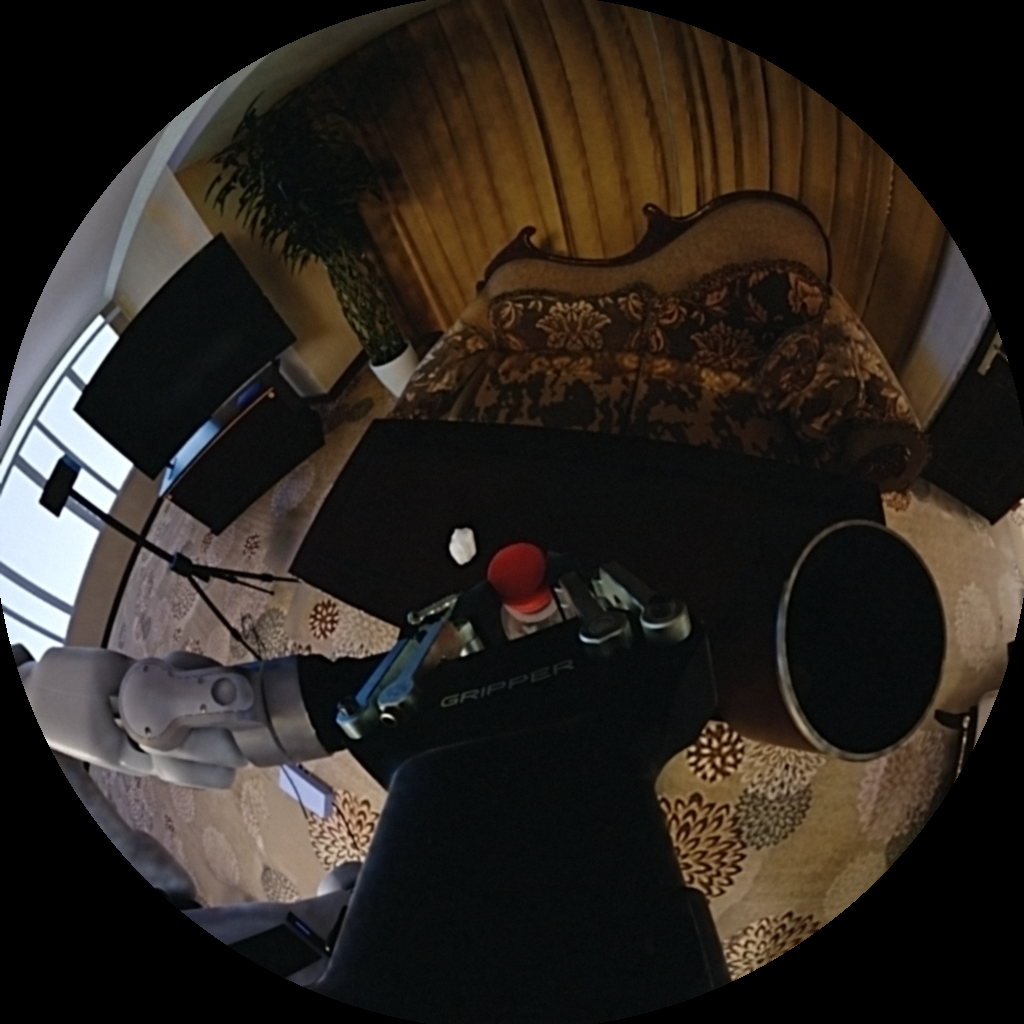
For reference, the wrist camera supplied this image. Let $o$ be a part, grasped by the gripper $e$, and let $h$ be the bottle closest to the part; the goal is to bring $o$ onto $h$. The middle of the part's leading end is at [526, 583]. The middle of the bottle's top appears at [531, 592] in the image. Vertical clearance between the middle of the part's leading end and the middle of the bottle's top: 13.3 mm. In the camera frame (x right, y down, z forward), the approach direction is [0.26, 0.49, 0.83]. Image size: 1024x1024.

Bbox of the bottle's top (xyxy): [502, 564, 560, 621]
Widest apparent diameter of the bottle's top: 60 px
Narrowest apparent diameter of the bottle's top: 55 px
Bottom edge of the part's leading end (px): [526, 612]
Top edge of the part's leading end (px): [526, 556]
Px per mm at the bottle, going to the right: 1.8
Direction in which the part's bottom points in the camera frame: [0.29, 0.53, 0.80]
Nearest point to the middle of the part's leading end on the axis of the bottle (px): [525, 584]
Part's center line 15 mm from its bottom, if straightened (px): [519, 573]
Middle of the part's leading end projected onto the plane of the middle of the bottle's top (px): [531, 591]

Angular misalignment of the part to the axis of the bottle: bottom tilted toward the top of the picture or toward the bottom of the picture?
Down

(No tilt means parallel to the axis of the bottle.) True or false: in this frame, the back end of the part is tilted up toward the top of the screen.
True
